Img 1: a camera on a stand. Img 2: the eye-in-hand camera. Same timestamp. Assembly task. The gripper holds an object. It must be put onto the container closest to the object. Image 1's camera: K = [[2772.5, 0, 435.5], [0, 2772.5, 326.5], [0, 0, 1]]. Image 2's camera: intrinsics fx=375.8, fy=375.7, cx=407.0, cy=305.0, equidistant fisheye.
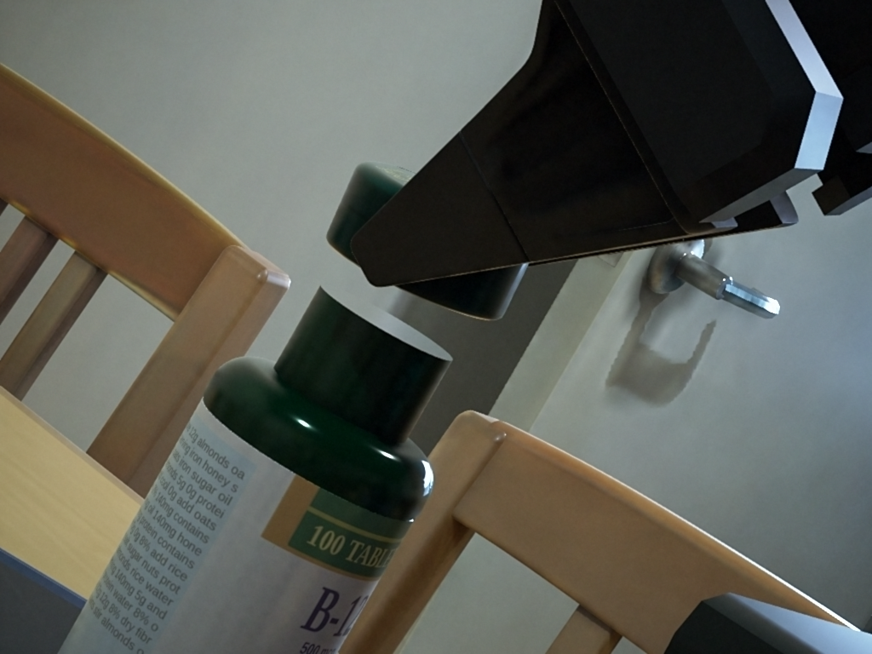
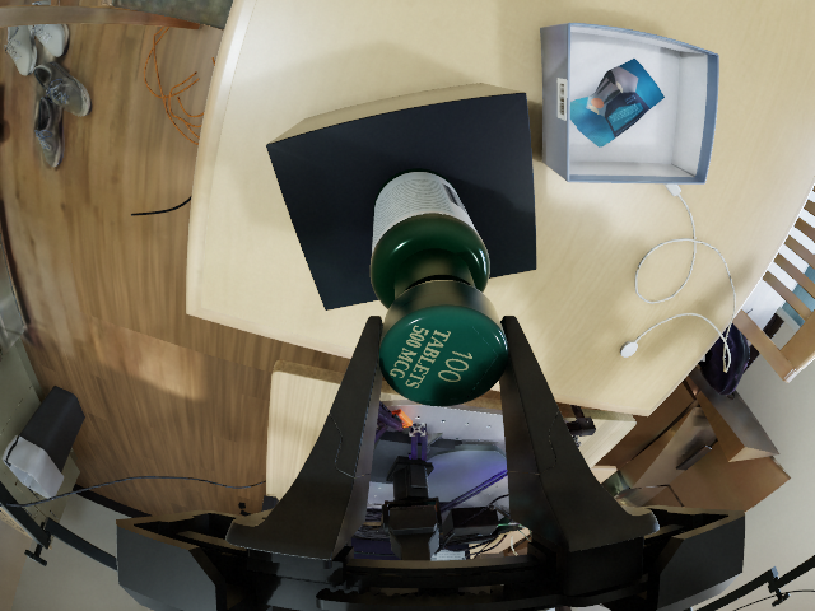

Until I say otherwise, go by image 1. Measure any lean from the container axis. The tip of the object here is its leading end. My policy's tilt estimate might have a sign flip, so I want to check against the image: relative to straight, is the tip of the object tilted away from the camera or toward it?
The tip is tilted away from the camera.
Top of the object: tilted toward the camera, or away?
Toward
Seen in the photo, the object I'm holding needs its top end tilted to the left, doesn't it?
No
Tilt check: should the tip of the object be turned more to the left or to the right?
left
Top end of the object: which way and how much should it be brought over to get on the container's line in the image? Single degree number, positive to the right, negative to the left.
5°
